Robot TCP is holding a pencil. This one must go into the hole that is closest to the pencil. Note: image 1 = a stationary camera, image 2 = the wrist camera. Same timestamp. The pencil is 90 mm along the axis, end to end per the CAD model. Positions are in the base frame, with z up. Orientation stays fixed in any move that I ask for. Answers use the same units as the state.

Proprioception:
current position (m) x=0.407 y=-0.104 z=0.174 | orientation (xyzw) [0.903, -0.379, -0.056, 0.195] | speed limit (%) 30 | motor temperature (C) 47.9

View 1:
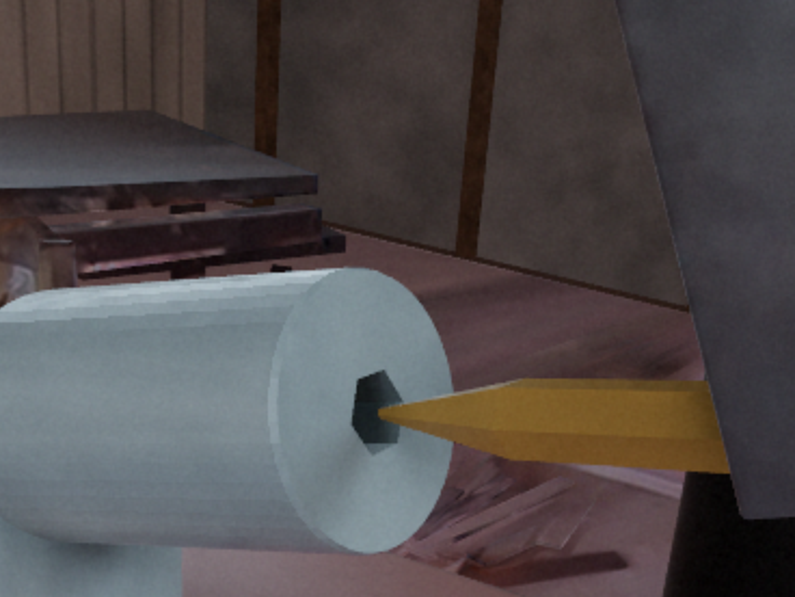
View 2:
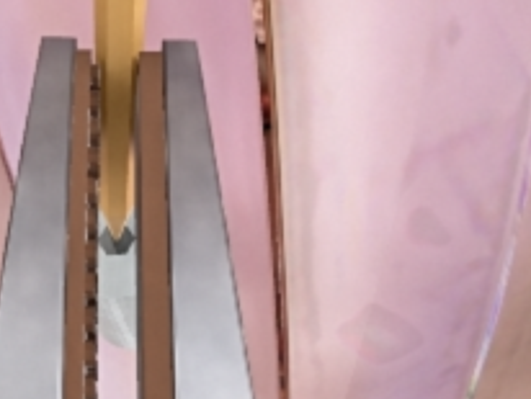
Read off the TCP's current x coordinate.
0.407 m
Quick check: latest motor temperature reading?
47.9 C
